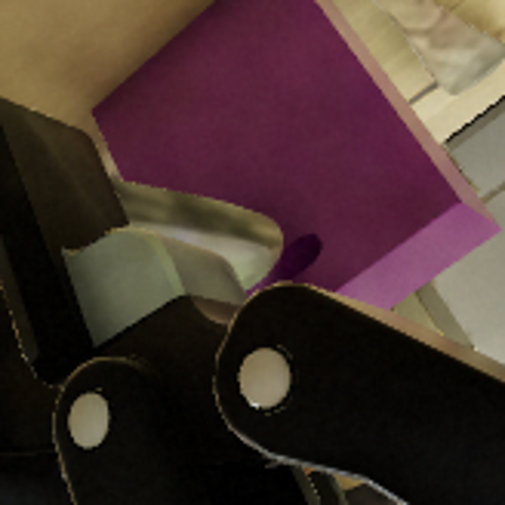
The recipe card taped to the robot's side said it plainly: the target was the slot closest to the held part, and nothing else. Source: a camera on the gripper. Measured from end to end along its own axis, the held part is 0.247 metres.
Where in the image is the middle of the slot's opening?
(268, 278)
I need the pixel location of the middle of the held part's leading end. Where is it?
(256, 274)
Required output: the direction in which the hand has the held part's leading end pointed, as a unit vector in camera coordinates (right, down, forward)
[0.58, 0.34, 0.74]
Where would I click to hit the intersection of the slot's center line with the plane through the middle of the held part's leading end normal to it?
(265, 277)
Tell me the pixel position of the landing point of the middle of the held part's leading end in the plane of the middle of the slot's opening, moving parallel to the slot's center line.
(259, 275)
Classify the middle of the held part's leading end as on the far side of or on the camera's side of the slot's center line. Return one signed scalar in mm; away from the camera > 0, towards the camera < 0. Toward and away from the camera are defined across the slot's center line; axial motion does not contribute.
2.1
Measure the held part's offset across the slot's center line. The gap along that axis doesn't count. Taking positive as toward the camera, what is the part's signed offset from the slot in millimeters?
-2.1 mm
